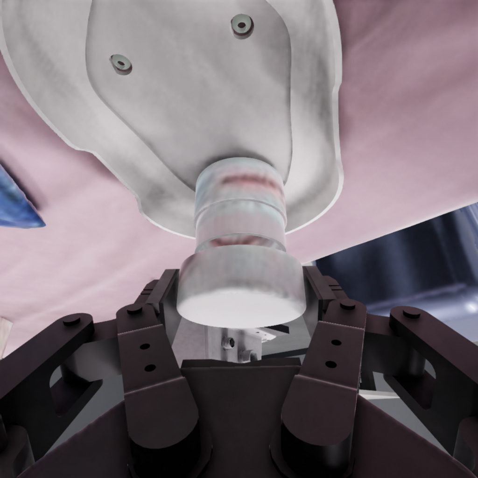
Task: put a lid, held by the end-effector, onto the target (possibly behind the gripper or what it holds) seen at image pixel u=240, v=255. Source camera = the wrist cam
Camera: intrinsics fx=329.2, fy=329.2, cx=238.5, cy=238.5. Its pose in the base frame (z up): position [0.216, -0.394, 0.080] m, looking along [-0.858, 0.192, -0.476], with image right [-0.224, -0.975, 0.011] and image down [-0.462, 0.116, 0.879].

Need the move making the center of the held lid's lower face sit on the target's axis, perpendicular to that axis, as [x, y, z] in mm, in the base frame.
[-7.2, 1.7, 0.0]
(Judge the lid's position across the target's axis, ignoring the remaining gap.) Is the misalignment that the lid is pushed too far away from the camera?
No
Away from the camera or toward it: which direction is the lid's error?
Toward the camera.
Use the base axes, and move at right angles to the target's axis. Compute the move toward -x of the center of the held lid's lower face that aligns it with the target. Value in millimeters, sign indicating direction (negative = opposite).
7.2
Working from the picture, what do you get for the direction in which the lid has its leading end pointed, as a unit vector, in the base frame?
[-0.01, -0.01, -1.00]
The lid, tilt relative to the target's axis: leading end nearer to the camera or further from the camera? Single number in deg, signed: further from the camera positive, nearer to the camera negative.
0
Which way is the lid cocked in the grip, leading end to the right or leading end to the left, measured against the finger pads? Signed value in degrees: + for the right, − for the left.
1
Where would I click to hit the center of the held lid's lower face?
[241, 272]
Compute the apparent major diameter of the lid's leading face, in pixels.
123 px
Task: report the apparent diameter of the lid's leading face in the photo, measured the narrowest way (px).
48 px
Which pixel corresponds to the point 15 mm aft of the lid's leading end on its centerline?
[241, 304]
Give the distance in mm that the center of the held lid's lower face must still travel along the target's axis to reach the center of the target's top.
12.0 mm
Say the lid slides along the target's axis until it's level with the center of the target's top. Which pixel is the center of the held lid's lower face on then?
[240, 249]
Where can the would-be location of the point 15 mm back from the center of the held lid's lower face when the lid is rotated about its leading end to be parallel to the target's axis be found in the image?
[241, 304]
